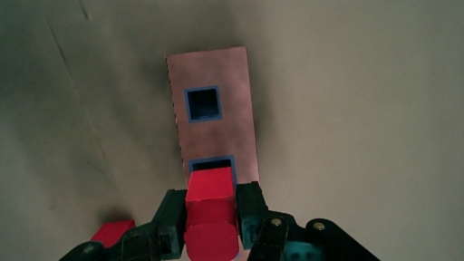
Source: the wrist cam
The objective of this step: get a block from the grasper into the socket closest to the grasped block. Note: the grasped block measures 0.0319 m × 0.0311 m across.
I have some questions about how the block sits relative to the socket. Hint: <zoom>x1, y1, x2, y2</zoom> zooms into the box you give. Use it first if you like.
<zoom>150, 121, 290, 261</zoom>
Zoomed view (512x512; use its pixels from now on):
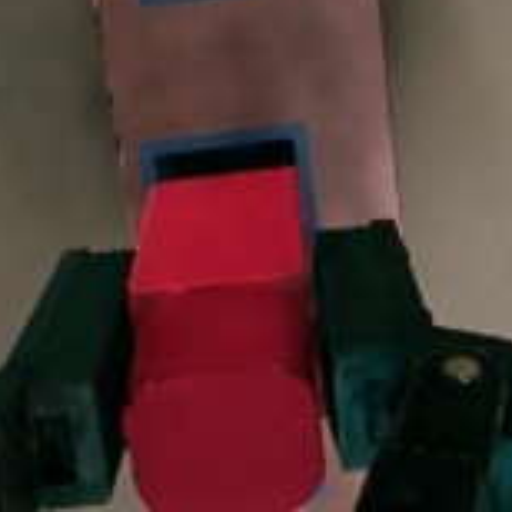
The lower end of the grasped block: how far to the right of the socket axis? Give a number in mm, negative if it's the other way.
0.8
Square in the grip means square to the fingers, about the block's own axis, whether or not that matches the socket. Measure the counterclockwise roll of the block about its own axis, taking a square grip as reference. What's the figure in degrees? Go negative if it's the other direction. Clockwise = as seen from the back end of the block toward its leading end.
1
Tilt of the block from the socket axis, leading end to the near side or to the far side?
near side
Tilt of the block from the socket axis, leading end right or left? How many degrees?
2° left
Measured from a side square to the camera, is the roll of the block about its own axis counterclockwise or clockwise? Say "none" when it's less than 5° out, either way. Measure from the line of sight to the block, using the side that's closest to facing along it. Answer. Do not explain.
counterclockwise
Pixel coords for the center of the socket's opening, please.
(232, 213)
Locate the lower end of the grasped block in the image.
(234, 239)
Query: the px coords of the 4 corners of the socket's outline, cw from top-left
(153, 155), (293, 138), (309, 270), (174, 287)
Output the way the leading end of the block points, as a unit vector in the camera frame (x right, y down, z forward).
[-0.05, -0.31, 0.95]
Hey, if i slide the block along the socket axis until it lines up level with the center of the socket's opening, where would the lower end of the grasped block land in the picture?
(236, 215)
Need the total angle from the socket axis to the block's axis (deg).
8
